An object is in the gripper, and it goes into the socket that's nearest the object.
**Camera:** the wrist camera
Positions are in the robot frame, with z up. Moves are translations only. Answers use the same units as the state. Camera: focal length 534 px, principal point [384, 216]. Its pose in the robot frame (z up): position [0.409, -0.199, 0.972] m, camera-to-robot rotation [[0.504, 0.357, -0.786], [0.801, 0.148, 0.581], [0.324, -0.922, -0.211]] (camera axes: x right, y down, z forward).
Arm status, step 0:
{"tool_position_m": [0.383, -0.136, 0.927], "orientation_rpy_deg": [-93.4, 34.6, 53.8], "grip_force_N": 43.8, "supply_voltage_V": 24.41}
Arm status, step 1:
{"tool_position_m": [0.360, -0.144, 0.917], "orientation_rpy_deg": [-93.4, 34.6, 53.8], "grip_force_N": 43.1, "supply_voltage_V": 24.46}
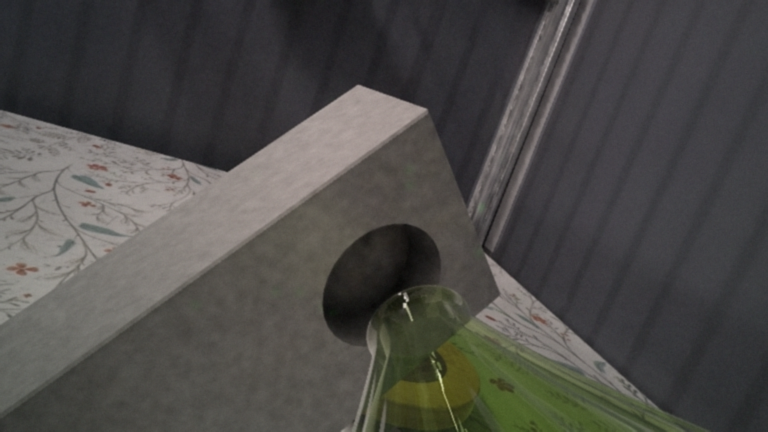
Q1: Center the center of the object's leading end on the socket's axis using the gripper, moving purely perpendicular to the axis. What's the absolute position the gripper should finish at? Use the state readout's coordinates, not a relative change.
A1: [0.360, -0.149, 0.922]

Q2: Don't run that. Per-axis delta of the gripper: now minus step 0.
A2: [-0.023, -0.008, -0.010]

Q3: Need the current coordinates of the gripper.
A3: [0.360, -0.144, 0.917]
